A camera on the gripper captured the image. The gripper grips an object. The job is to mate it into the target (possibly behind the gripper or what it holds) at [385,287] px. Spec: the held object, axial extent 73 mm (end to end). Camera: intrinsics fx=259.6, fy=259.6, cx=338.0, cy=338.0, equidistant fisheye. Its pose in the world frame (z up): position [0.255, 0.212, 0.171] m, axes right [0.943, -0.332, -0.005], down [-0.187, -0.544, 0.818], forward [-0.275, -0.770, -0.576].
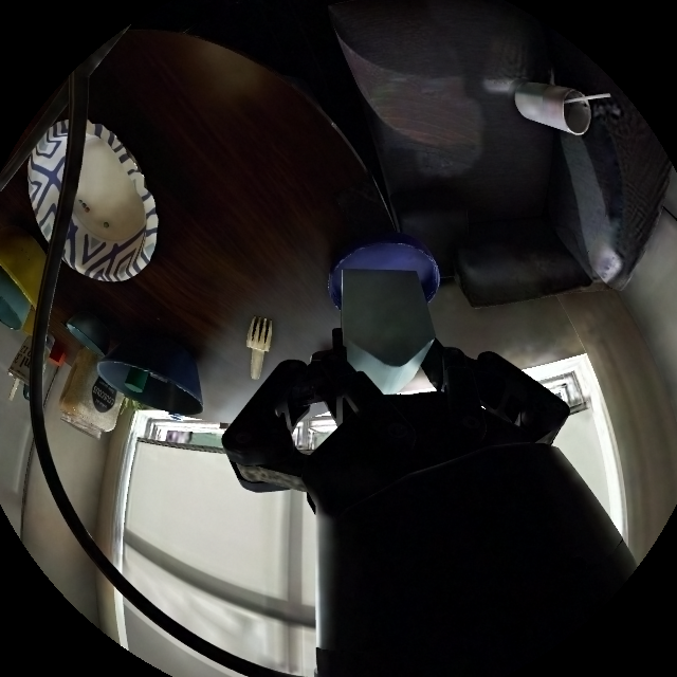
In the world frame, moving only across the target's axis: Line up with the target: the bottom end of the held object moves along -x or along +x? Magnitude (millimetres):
+x, 6 mm

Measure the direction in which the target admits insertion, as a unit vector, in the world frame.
[0.00, 0.00, -1.00]

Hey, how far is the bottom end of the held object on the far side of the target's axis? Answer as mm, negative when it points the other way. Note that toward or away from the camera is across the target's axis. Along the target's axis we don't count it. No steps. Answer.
-15

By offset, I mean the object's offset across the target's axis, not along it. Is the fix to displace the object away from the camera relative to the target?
Yes

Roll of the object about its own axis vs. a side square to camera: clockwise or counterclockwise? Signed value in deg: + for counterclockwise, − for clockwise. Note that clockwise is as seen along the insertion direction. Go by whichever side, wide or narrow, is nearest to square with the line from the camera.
-13

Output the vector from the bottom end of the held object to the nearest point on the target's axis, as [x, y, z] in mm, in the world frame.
[6.1, -15.9, 0.0]

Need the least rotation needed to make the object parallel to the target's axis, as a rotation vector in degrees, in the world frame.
[-1, -1, 0]

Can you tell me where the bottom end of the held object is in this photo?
(375, 295)

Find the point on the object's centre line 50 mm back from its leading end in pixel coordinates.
(384, 354)

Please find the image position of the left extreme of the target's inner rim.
(331, 295)

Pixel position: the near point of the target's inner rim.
(378, 242)

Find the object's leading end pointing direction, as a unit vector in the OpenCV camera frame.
[-0.02, -0.82, 0.57]

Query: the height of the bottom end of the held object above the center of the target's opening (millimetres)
22 mm

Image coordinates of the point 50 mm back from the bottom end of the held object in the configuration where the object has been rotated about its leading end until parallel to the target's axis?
(382, 354)

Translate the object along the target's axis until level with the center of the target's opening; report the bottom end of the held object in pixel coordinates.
(373, 275)

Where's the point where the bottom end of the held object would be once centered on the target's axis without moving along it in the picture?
(388, 307)
